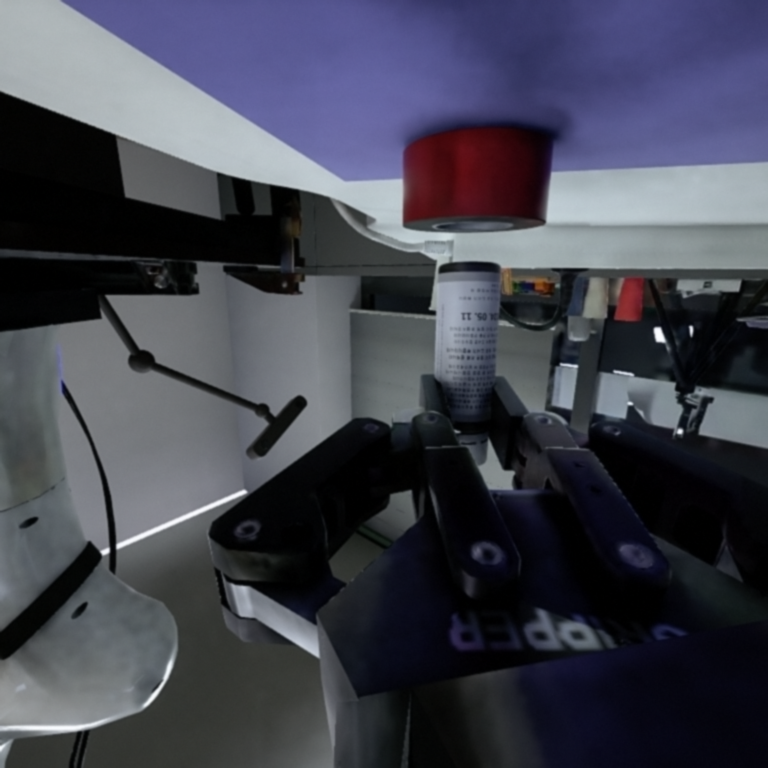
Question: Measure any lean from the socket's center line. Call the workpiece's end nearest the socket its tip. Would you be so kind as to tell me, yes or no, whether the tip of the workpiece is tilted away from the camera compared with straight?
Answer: Yes
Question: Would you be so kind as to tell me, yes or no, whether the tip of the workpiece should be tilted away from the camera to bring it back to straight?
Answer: No
